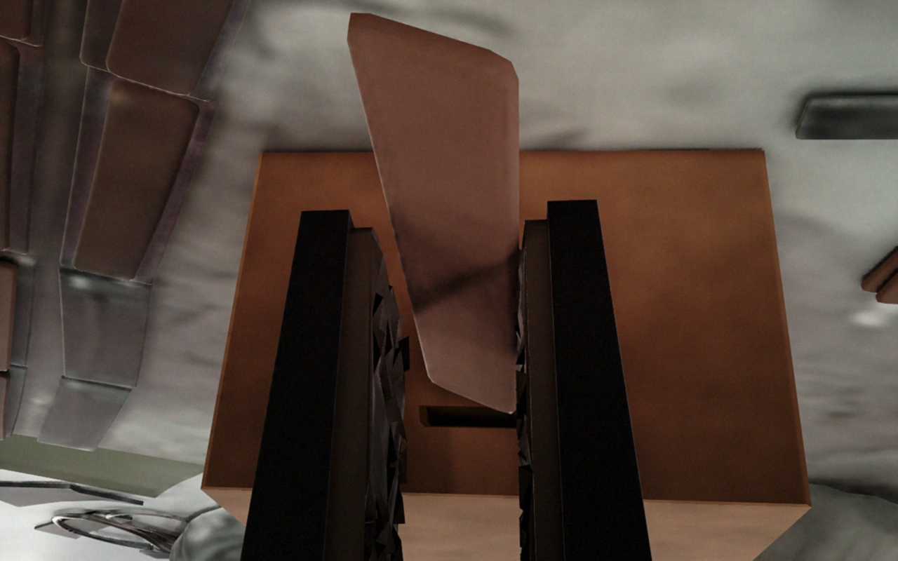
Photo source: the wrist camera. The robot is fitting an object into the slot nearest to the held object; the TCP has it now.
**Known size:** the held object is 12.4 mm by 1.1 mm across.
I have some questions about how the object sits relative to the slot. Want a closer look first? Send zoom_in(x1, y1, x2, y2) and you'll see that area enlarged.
zoom_in(350, 240, 600, 490)
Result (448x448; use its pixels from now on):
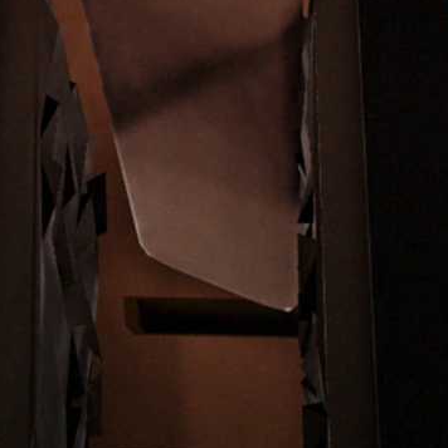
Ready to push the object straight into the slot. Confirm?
No. Roll the object 21.9° anticlockwise, as seen from its back end. Then guide it straight in.
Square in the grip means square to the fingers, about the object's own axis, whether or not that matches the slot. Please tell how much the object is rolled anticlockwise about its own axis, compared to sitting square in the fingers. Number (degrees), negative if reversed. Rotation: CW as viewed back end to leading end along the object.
-24.2
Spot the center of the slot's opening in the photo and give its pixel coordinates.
(226, 317)
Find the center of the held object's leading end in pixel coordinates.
(219, 282)
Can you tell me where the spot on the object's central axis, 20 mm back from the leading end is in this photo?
(204, 166)
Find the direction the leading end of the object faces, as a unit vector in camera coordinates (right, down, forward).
[0.07, 0.46, 0.88]
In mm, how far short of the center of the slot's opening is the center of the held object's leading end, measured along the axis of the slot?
9 mm
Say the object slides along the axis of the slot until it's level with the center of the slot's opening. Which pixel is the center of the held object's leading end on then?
(226, 323)
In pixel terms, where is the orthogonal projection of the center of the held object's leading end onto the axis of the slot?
(220, 276)
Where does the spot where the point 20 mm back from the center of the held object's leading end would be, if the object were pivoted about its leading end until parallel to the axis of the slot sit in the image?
(201, 166)
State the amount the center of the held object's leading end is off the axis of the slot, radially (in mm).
0
